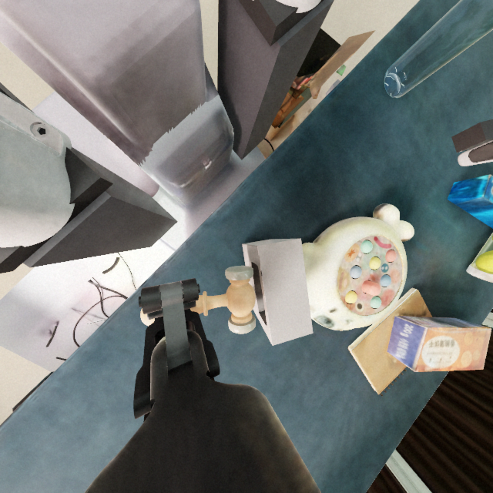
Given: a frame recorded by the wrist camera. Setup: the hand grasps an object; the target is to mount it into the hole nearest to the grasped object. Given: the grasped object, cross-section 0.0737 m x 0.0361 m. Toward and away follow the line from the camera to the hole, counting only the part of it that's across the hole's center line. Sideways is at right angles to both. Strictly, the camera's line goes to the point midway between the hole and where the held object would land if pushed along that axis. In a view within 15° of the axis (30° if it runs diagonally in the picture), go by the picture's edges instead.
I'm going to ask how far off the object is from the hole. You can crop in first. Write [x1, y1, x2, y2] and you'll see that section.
[110, 180, 330, 400]
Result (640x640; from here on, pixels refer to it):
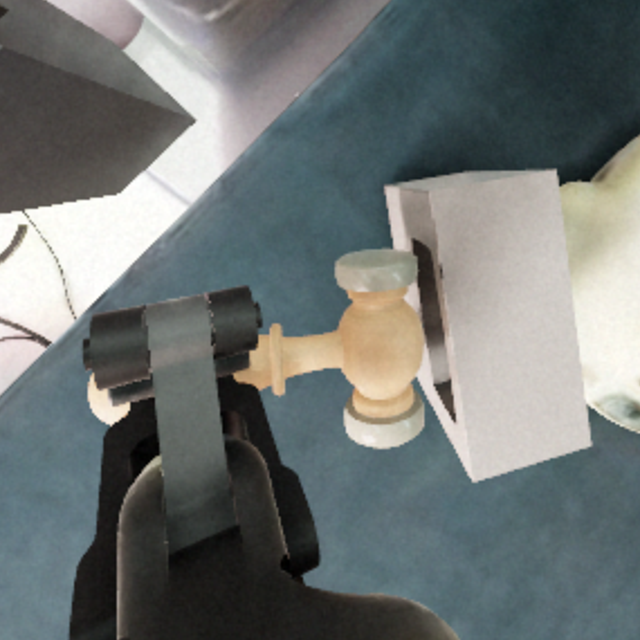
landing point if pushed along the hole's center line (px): (434, 331)
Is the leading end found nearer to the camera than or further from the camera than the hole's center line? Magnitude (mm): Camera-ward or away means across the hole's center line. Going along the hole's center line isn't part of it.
Hard to tell from this view: somewhere between 8 mm nearer and 12 mm further. A closer look or another angle would help.
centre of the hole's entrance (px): (432, 325)
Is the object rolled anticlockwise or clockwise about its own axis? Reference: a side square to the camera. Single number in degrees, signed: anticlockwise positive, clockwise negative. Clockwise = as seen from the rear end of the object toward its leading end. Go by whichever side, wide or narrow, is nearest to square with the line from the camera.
-23
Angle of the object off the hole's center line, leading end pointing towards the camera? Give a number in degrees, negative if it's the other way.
-6
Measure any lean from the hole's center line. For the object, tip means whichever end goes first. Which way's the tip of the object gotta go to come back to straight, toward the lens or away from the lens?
Toward
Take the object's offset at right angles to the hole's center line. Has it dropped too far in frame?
Yes
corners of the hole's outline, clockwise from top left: (409, 235), (431, 248), (459, 431), (433, 387)
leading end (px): (421, 334)
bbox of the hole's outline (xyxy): [409, 235, 459, 431]
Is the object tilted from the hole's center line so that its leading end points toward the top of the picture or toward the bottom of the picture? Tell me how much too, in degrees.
4° down
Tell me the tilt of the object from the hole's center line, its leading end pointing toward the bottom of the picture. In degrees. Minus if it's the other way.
4
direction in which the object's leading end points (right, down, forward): [0.96, -0.07, 0.27]
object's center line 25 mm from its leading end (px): (364, 344)
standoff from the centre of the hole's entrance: 6 mm
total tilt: 7°
